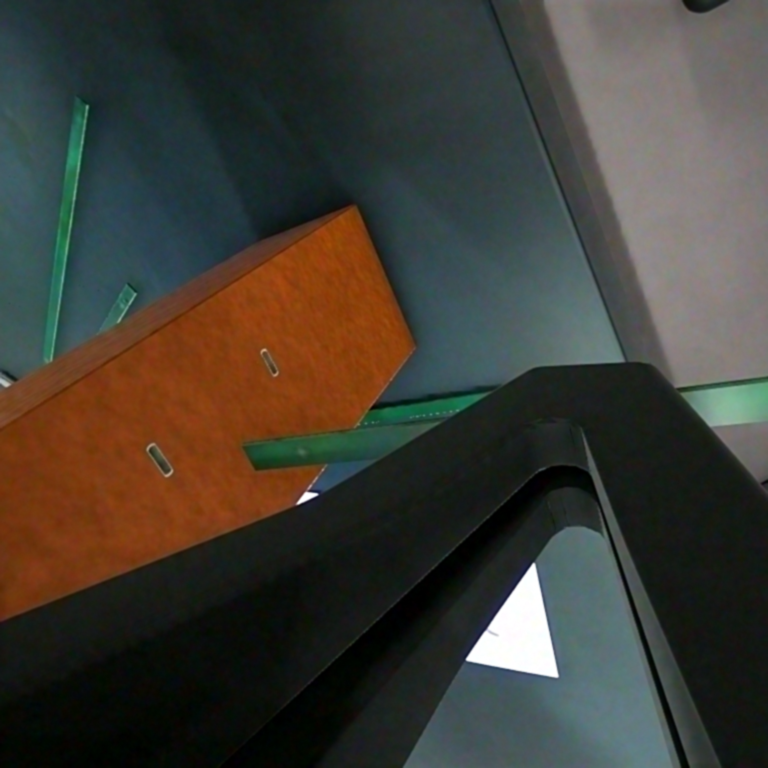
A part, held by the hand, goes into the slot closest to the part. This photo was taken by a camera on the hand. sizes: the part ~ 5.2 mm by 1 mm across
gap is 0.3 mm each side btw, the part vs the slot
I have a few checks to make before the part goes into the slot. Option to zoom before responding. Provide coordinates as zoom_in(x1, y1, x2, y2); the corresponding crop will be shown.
zoom_in(20, 260, 410, 650)
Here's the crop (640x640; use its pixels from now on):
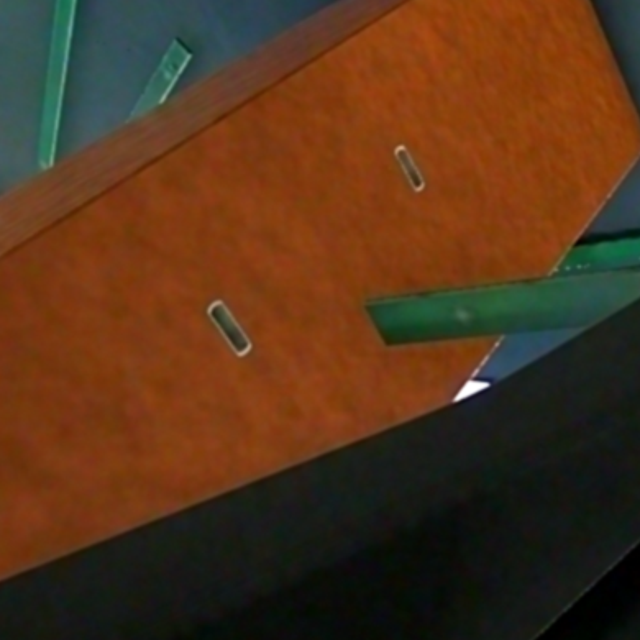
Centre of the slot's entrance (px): (229, 328)
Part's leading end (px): (377, 322)
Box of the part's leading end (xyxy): [363, 299, 391, 346]
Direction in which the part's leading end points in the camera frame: [-0.90, 0.14, 0.40]
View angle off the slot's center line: 34 degrees
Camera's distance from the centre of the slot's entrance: 10.2 cm
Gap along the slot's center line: 2.3 cm
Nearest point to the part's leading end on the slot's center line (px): (378, 315)
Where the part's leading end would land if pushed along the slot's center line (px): (228, 334)
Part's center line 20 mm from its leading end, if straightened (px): (552, 308)
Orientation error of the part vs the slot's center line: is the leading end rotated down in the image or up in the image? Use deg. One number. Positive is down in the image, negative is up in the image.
+1
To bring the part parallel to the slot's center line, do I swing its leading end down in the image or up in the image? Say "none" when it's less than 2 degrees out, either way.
none
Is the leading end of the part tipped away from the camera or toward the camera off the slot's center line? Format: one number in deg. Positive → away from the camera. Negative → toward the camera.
-9
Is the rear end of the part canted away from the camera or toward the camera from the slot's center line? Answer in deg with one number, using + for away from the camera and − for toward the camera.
+9
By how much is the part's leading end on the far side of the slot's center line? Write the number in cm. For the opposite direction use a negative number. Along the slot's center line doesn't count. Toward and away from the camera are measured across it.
0.0
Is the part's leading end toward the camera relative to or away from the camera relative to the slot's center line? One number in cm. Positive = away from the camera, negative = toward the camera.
0.0
